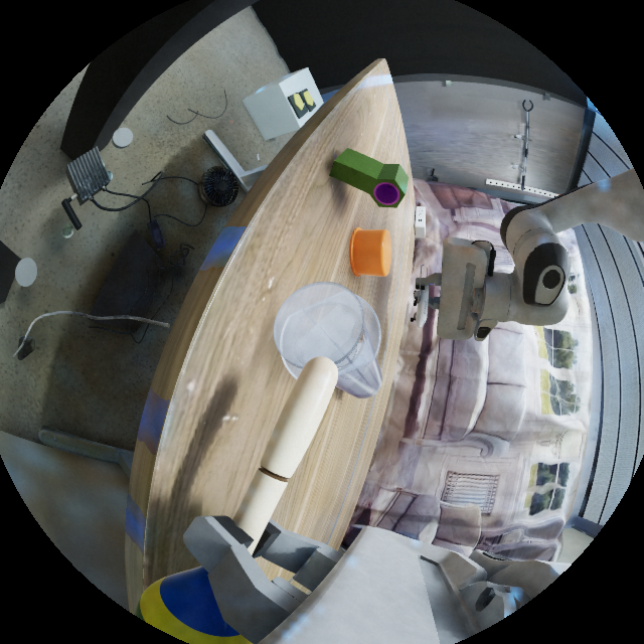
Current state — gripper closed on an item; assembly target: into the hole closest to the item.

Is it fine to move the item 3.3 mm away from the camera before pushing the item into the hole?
Not yet. Tilt the item's back end 3° right, pivoting on its leading end. Then make that move, and push it straight in.
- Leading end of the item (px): (327, 359)
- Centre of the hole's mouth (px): (386, 193)
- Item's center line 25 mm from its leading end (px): (304, 408)
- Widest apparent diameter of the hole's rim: 23 px
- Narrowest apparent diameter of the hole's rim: 19 px
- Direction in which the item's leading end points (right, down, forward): [0.39, -0.79, 0.48]
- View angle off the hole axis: 28°
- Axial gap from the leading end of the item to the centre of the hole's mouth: 165.2 mm
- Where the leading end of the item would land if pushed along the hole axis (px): (387, 191)
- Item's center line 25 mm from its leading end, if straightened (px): (307, 410)
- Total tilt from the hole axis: 3°
